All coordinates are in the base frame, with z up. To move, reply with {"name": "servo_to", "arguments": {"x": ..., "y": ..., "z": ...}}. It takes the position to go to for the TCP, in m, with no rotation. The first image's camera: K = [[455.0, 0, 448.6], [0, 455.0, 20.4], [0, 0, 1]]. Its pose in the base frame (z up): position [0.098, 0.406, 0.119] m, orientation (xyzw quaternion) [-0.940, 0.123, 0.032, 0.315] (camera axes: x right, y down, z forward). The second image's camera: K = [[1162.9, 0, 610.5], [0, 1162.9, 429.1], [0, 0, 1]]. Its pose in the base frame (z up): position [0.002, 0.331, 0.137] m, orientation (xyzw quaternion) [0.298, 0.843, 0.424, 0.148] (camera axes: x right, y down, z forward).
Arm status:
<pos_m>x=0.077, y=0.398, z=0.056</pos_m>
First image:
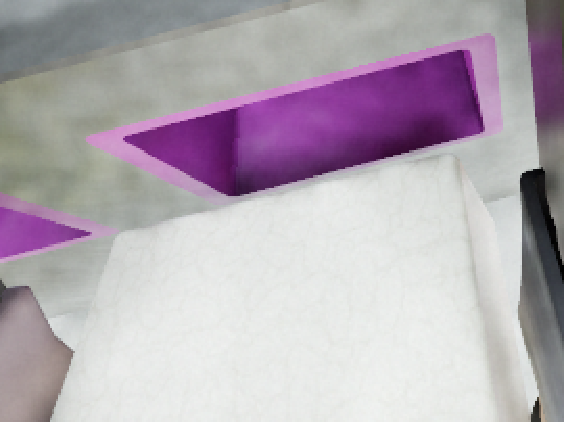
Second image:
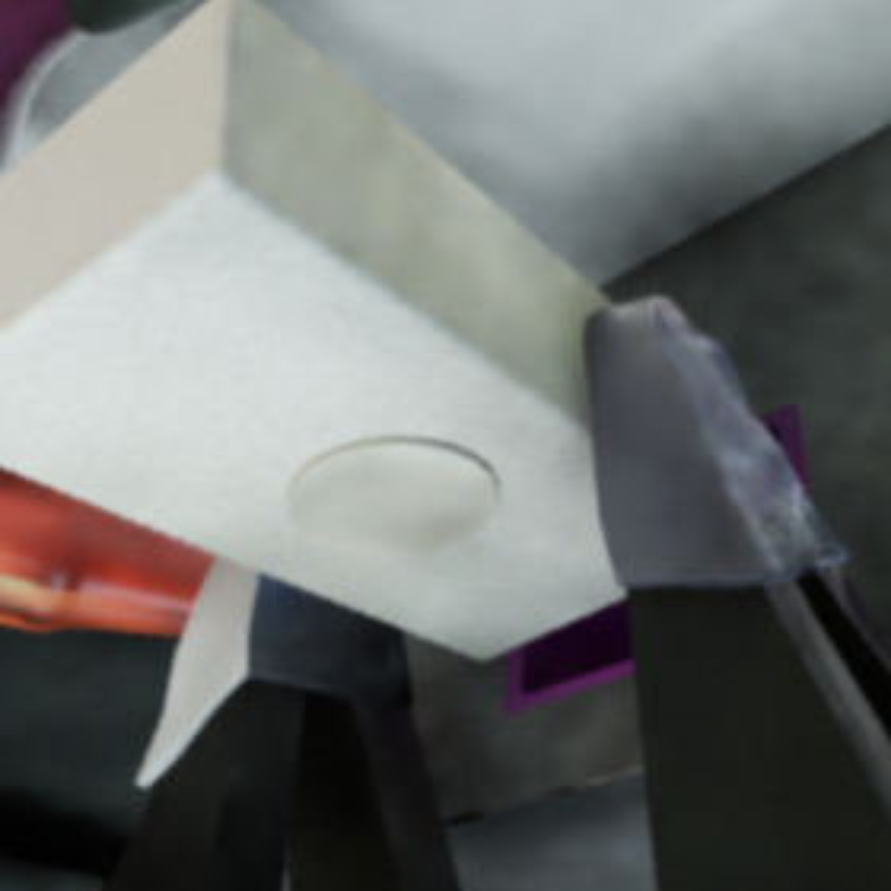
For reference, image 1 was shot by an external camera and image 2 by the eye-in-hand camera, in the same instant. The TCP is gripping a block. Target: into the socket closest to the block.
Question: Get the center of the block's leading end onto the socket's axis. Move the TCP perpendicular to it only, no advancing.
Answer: {"name": "servo_to", "arguments": {"x": 0.078, "y": 0.398, "z": 0.055}}
